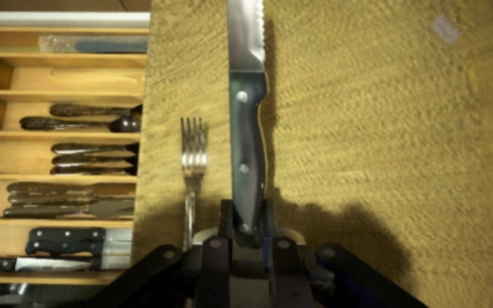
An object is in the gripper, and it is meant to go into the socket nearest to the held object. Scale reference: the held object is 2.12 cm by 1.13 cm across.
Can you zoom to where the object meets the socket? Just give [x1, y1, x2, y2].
[180, 118, 370, 308]
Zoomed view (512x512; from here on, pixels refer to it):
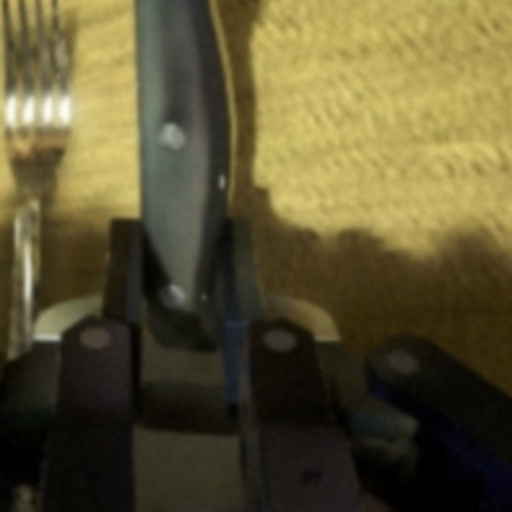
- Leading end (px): (192, 340)
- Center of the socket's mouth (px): (191, 407)
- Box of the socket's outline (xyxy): [131, 379, 248, 438]
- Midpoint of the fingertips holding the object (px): (181, 255)
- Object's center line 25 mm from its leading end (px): (191, 251)
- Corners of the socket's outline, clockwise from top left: (143, 379), (248, 386), (244, 438), (131, 428)
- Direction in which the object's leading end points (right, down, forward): [0.01, 0.92, 0.39]
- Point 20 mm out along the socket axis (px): (189, 338)
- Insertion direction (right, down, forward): [0.03, 0.92, 0.38]
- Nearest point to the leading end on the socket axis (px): (190, 361)
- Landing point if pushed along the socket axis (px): (194, 385)
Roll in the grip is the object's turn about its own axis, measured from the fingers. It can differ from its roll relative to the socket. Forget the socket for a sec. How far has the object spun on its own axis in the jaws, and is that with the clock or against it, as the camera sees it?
11 degrees with the clock
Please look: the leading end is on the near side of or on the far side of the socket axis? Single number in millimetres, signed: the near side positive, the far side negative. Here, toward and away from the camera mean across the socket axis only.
-7
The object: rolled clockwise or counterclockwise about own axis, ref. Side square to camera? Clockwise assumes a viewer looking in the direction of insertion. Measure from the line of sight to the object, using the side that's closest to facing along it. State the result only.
Clockwise
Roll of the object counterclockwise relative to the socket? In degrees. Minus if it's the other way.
-2
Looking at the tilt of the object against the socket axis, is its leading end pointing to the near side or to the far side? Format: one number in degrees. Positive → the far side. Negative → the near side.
1
